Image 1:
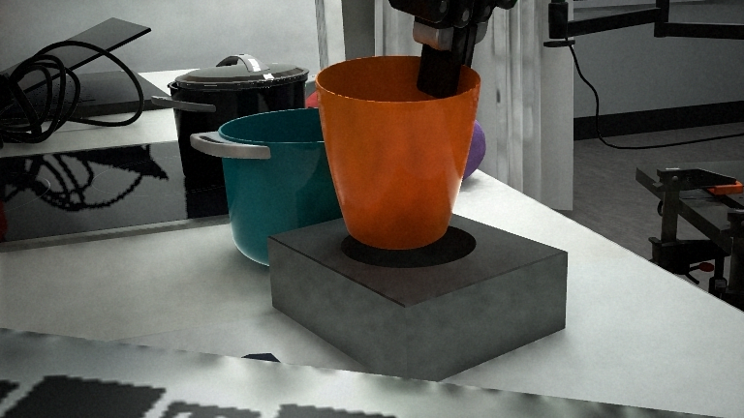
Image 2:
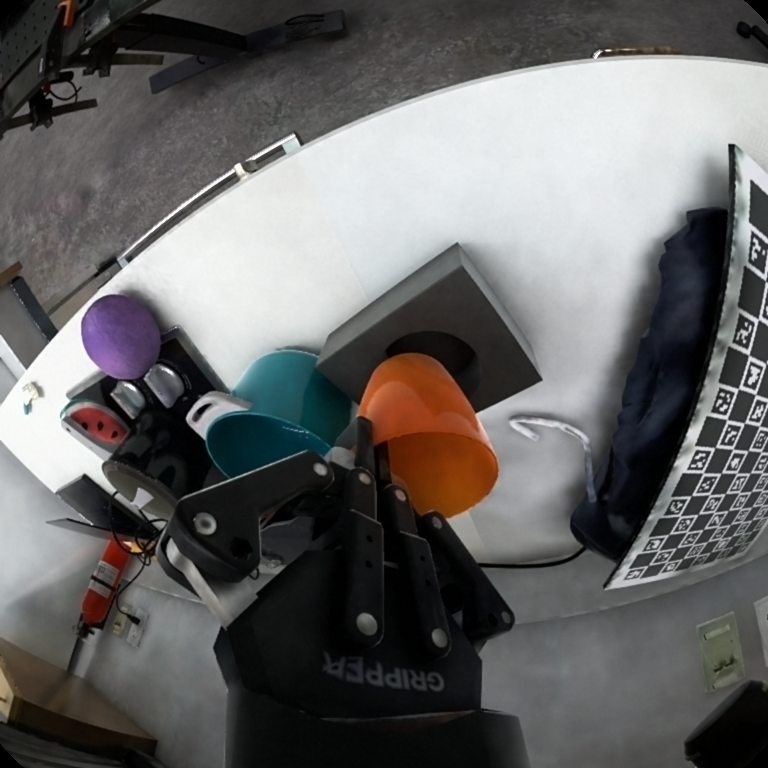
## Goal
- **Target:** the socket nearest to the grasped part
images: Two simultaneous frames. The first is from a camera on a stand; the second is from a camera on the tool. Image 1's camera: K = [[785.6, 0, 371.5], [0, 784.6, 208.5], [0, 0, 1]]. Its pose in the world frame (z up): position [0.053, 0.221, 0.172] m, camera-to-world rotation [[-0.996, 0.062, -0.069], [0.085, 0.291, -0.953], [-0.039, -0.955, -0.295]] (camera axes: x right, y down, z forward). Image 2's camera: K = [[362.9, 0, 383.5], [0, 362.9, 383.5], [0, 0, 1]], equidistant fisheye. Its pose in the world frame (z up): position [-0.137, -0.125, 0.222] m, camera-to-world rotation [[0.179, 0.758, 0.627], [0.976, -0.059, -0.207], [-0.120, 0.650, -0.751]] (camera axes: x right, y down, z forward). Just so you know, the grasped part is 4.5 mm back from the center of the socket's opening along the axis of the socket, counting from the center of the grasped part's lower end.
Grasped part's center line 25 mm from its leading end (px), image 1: [397, 181]
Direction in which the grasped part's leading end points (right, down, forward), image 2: [-0.03, -0.62, 0.78]
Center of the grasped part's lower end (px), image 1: [396, 226]
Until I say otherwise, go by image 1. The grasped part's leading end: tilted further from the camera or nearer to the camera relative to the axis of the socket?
Further
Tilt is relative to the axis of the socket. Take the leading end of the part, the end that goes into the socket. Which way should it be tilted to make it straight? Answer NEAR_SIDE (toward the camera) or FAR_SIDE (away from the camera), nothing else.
NEAR_SIDE
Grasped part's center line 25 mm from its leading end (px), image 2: [412, 411]
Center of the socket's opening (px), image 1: [408, 243]
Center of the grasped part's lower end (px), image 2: [409, 385]
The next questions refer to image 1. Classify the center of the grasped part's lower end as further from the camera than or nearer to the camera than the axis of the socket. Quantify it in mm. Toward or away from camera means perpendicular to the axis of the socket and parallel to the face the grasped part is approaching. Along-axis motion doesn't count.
13 mm further
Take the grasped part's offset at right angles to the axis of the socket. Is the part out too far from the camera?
Yes
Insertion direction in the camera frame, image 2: [0.12, -0.65, 0.75]
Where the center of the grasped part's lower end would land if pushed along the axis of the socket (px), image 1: [397, 234]
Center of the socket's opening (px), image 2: [429, 374]
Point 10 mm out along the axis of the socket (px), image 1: [407, 224]
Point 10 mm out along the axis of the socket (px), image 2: [429, 385]
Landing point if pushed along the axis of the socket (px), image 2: [409, 380]
